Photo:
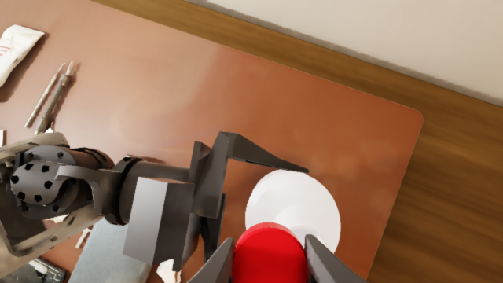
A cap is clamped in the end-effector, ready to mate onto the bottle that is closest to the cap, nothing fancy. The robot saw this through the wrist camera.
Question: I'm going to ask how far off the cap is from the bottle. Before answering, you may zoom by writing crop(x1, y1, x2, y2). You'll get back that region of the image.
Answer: crop(200, 93, 390, 283)
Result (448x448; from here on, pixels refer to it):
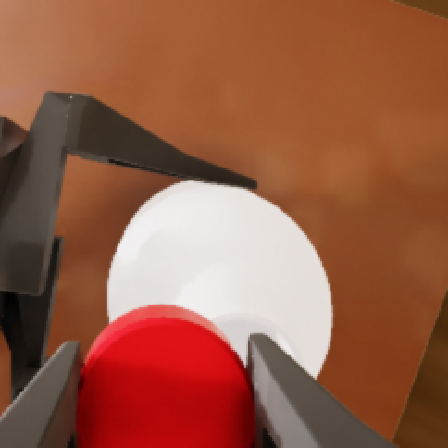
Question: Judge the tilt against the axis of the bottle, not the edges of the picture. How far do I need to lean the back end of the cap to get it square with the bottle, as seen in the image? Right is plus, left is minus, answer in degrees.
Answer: -4°
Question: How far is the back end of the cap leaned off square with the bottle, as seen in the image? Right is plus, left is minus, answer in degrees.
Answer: 4°
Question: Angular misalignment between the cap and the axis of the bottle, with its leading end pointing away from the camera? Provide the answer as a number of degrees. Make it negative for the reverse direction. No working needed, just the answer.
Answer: 2
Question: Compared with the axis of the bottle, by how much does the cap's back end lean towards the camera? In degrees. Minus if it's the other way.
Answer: 2
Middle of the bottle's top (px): x=242, y=377
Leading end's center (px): x=162, y=389
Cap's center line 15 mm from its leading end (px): x=165, y=415
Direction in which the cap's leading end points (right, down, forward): [0.03, 0.17, 0.98]
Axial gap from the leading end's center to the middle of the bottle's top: 6.0 mm
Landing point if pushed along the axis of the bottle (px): x=163, y=380
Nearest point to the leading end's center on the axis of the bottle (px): x=245, y=386
